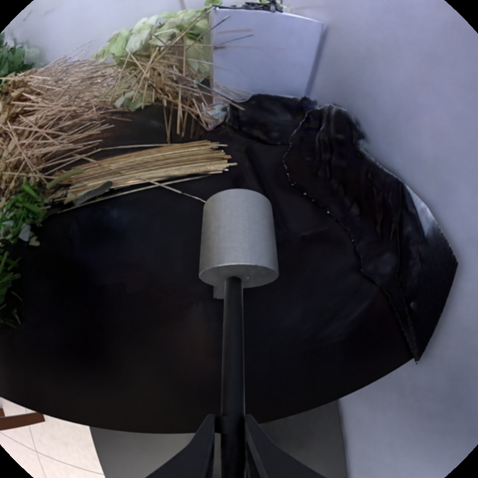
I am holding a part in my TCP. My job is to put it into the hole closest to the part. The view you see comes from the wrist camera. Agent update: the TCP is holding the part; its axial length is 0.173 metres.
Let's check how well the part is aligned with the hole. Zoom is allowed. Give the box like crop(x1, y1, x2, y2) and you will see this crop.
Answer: crop(170, 250, 270, 350)
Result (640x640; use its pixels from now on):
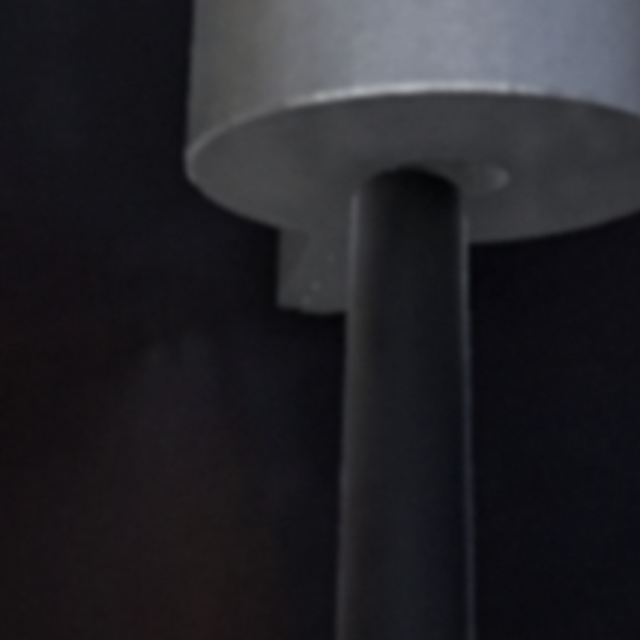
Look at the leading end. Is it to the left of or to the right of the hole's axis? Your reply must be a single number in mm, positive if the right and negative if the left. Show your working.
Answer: Leading end at x=408, y=201, hole at x=442, y=179
Gap along the axis ≈ 2.4 mm
Pushed straight in, it lands at x=408, y=180
Its miss has a component of 33.9 px to the left
Scale that way ≈ 8.99 px/mm
Offset = 33.9 / 8.99 = 3.8 mm
Answer: -3.8
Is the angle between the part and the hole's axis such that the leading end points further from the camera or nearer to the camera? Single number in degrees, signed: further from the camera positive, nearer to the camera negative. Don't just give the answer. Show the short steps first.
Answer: If it were straight, the part would be seen about 73° from end-on
It's seen about 54° from end-on
Its rear end leans 73 - 54 = 19° nearer to the camera, so its leading end points further from the camera
Answer: 19
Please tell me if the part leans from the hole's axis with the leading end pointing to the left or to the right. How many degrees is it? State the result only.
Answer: Right, 1°
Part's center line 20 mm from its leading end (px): x=406, y=358
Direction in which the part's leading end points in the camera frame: [0.00, -0.68, 0.73]
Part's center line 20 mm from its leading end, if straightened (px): x=410, y=379
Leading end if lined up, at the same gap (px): x=443, y=200
